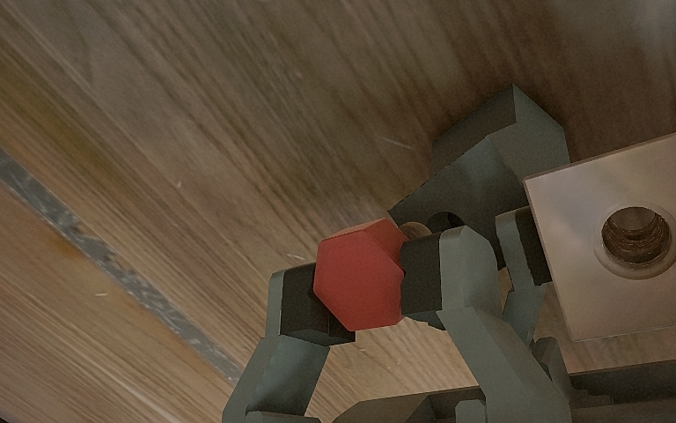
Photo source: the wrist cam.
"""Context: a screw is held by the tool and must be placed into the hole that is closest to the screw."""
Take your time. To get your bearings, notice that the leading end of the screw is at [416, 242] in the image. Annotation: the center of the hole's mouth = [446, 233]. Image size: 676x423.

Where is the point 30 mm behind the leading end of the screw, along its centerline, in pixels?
[363, 277]
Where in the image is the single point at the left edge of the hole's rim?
[425, 229]
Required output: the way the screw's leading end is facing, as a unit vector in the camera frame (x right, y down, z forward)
[0.52, -0.23, 0.82]
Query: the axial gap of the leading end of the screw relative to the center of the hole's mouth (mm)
14.8 mm
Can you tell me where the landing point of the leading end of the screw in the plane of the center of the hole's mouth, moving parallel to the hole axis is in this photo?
[435, 228]
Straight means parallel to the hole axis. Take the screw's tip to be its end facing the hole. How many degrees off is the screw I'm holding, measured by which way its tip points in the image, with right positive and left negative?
1.5°
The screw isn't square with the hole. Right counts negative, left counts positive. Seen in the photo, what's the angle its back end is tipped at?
1.5°
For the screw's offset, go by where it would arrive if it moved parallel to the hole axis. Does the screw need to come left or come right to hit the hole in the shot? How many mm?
Right, 3.3 mm
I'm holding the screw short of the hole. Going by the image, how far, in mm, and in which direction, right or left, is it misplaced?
3.3 mm, left
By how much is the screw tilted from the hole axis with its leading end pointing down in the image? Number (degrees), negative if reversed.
0.1
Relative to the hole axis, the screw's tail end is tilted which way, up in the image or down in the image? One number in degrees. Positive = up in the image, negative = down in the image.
0.1
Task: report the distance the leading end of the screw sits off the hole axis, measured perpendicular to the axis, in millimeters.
3.5 mm
